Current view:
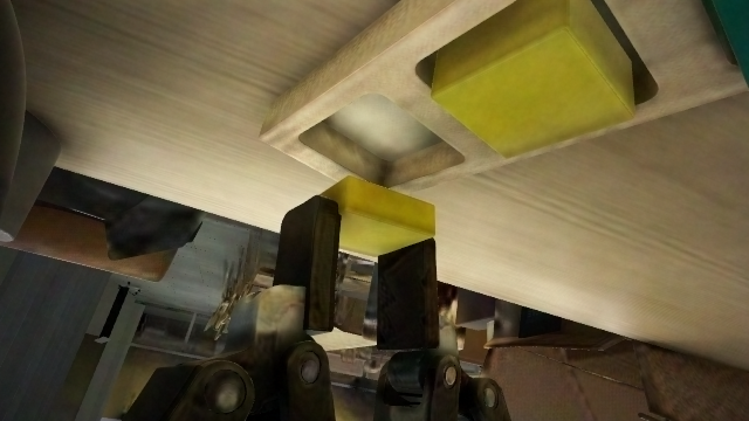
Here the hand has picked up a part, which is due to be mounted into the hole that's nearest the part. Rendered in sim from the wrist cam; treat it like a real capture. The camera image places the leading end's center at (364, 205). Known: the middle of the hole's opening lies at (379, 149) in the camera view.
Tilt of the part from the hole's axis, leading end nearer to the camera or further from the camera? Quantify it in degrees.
Nearer, 0.4°
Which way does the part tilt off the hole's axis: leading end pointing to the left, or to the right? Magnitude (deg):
Left, 7.9°
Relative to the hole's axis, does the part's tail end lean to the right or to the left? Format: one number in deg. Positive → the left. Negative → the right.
-7.9
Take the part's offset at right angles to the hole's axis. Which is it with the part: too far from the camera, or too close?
Too far from the camera, 12 mm.
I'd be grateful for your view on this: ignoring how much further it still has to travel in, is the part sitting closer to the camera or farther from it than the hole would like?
farther
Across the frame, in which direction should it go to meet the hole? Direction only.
right
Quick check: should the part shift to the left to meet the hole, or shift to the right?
It should shift to the right.
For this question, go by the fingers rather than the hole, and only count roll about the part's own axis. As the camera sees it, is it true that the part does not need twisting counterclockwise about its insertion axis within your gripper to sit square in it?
Yes
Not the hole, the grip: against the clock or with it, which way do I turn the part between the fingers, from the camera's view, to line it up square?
with
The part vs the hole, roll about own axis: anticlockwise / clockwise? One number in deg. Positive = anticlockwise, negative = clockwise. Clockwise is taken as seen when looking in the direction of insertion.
+6.3
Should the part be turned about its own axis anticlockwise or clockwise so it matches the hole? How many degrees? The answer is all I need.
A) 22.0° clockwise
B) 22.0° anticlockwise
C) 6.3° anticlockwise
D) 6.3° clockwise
D
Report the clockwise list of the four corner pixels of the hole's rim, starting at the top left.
(293, 138), (374, 88), (470, 160), (383, 190)
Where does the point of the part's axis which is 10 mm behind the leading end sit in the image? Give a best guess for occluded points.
(363, 235)
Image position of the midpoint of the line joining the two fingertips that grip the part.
(362, 221)
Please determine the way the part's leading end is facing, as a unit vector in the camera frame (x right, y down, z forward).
[0.04, -0.92, 0.38]
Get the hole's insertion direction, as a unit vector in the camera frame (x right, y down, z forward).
[0.18, -0.90, 0.39]
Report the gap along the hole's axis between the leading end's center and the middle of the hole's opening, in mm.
15 mm
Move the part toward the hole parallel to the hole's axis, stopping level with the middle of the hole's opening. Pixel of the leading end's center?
(373, 166)
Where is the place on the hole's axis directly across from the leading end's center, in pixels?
(371, 190)
